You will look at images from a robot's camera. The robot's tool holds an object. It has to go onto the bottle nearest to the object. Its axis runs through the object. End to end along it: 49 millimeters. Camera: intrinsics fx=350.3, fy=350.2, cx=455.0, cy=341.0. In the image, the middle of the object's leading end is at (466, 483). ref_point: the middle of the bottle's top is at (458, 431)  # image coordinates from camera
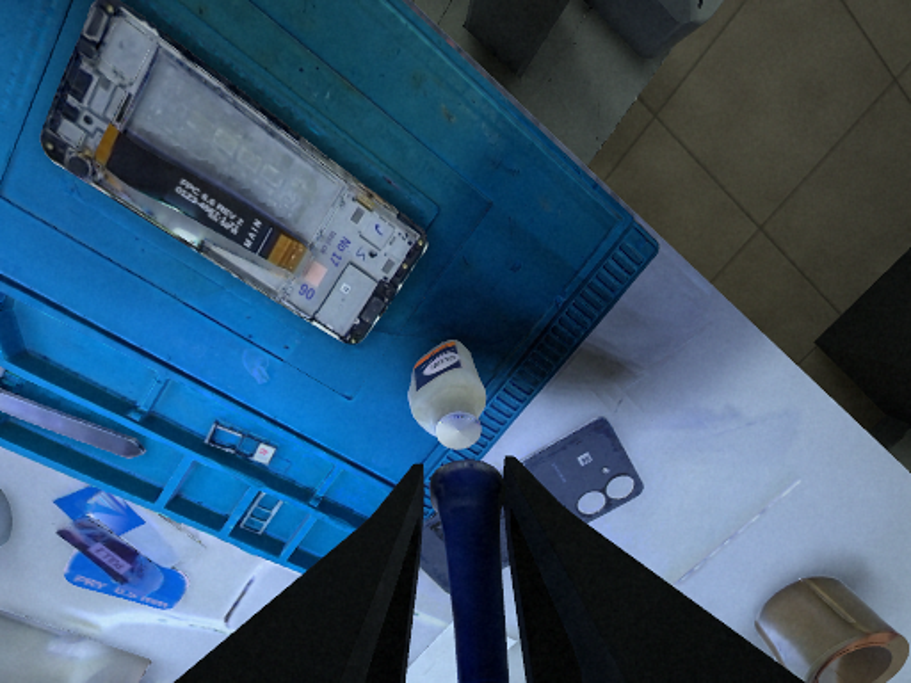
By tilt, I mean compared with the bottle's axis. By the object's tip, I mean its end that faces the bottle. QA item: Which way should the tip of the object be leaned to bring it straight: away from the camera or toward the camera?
The tip should be leaned 10° away from the camera.
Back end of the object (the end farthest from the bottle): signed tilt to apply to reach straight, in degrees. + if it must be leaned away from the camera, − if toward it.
-10°
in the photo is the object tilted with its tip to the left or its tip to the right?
right
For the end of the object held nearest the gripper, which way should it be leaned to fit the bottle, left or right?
right
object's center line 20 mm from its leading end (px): (472, 547)
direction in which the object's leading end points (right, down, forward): [-0.05, -0.48, 0.88]
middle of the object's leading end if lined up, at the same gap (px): (467, 482)
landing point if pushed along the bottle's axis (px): (457, 431)
